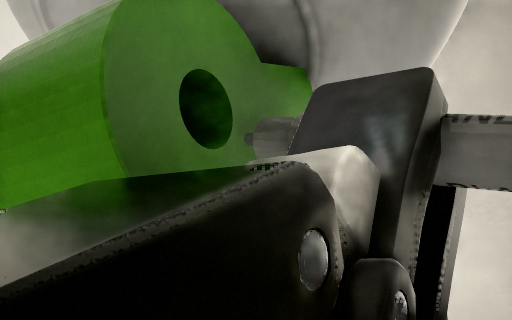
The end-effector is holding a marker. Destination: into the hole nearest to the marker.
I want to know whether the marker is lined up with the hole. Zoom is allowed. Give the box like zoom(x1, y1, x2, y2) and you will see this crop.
zoom(100, 0, 320, 220)
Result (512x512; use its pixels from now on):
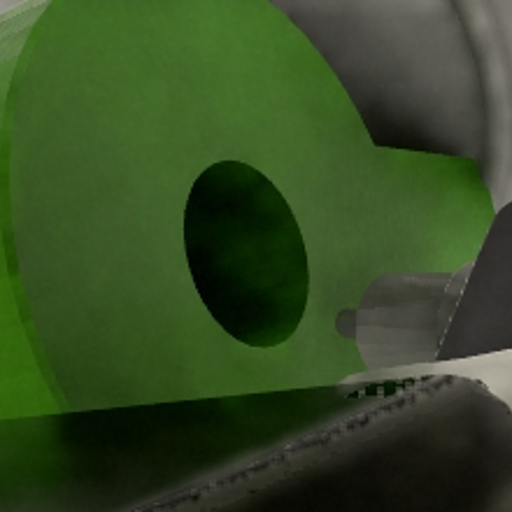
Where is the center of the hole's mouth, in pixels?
[249, 253]
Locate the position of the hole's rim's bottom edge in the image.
[274, 346]
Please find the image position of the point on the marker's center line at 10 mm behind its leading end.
[421, 327]
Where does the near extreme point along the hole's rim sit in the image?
[188, 266]
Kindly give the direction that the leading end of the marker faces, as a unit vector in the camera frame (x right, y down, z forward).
[-0.73, -0.07, 0.68]
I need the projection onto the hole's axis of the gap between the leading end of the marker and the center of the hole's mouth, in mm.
3.3 mm
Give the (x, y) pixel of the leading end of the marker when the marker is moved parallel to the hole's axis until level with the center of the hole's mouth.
[310, 329]
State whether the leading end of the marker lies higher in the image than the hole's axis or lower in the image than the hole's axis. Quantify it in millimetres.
Lower, 8.1 mm
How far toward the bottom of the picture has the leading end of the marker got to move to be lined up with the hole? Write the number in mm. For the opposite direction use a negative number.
-8.1
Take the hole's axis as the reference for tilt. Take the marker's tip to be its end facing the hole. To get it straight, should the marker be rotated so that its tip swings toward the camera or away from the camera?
Toward the camera
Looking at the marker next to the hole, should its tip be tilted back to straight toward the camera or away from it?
Its tip should be tilted back toward the camera.
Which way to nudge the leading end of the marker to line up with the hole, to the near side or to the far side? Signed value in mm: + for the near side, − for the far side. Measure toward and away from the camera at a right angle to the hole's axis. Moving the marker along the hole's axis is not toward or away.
6.1
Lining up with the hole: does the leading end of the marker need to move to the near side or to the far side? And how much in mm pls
Near side, 6.1 mm
